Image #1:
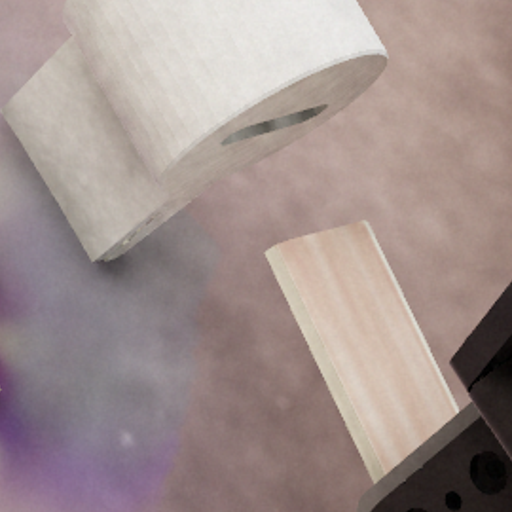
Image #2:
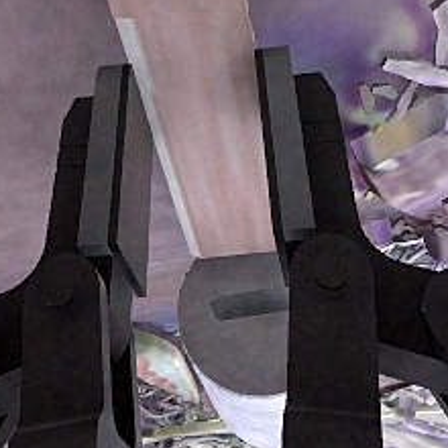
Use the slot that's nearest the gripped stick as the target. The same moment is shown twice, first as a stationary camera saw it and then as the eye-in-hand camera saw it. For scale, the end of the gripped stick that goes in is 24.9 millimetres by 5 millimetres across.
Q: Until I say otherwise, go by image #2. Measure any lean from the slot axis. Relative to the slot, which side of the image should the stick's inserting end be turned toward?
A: Right
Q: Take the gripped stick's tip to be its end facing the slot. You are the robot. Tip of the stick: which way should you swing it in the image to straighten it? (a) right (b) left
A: a
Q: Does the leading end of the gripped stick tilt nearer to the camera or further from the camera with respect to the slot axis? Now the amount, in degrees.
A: 3° nearer
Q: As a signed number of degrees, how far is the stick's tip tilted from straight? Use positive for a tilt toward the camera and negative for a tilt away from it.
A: +3°
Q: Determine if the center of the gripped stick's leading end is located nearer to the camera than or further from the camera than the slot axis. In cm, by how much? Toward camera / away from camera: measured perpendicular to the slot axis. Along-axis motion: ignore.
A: 0.44 cm further
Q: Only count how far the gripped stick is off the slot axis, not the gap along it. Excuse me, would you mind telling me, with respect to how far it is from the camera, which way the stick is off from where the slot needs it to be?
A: Too far from the camera
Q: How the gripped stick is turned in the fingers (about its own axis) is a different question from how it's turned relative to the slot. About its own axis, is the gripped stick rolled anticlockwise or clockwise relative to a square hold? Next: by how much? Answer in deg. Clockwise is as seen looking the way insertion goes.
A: 1° anticlockwise
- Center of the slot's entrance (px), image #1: (275, 124)
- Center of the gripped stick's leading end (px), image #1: (317, 236)
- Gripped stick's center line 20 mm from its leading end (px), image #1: (370, 347)
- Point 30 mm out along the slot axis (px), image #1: (367, 283)
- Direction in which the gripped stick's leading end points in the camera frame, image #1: [-0.42, -0.89, 0.16]
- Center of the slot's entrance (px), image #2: (260, 302)
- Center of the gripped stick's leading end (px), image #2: (242, 244)
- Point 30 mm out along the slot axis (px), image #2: (235, 236)
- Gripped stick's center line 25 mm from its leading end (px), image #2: (224, 176)
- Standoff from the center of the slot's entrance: 1.88 cm
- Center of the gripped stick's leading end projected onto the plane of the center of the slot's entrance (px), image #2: (257, 284)
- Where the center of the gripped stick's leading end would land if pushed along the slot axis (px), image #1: (259, 137)
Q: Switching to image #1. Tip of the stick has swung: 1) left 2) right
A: 2
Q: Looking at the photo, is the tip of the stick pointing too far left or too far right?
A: It's pointing too far right.
